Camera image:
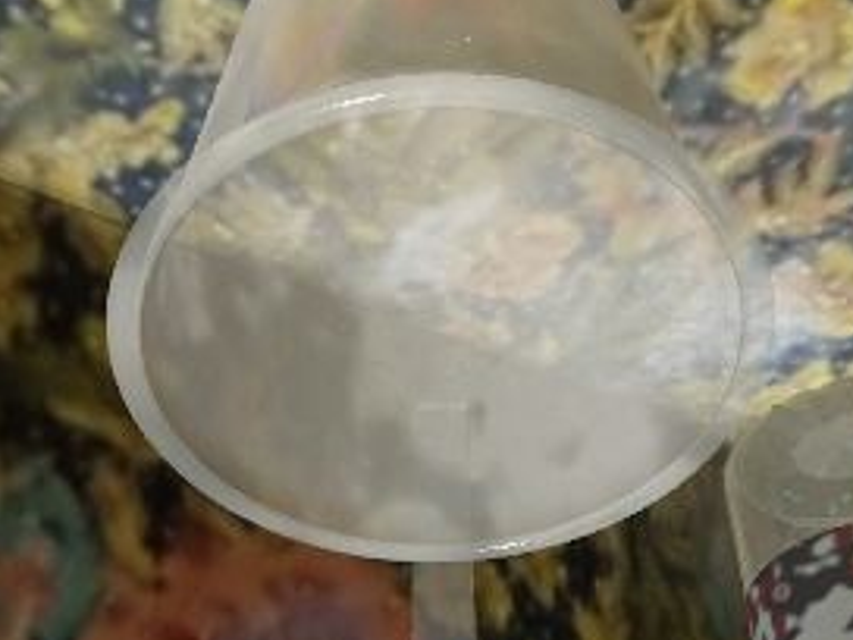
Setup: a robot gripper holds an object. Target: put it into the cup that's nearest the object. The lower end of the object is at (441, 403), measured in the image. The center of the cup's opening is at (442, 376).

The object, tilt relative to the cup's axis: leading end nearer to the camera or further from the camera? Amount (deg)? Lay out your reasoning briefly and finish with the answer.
Leading end at (441, 403)
30 mm back along its center line: (444, 610)
If it were straight, that would be at (448, 598)
The difference has a component of 12.8 px further from the camera
At about 4.85 px/mm, that's 12.8 / 4.85 = 2.6 mm
Its tail end leans asin(2.6 / 30) = 5° that way, so its leading end points nearer to the camera
Answer: nearer, 5°
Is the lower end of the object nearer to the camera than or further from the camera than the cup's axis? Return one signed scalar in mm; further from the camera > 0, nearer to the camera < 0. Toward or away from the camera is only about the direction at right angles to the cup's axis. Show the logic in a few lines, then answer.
Leading end at (441, 403), cup at (442, 376)
Gap along the axis ≈ 1.8 mm
Pushed straight in, it lands at (440, 392)
Its miss has a component of 16.4 px further from the camera
Scale that way ≈ 5.49 px/mm
Offset = 16.4 / 5.49 = 3.0 mm
Answer: 3.0
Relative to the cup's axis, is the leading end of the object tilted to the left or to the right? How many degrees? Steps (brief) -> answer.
Leading end at (441, 403)
30 mm back along its center line: (444, 610)
If it were straight, that would be at (448, 598)
The difference has a component of 4.6 px to the left
At about 8.81 px/mm, that's 4.6 / 8.81 = 0.5 mm
Its tail end leans asin(0.5 / 30) = 1° that way, so its leading end points to the right
Answer: right, 1°
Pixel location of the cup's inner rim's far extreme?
(448, 551)
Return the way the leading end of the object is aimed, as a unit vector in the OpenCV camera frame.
[-0.01, -0.85, 0.52]
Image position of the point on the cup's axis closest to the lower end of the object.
(442, 386)
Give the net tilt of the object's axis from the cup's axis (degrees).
5°
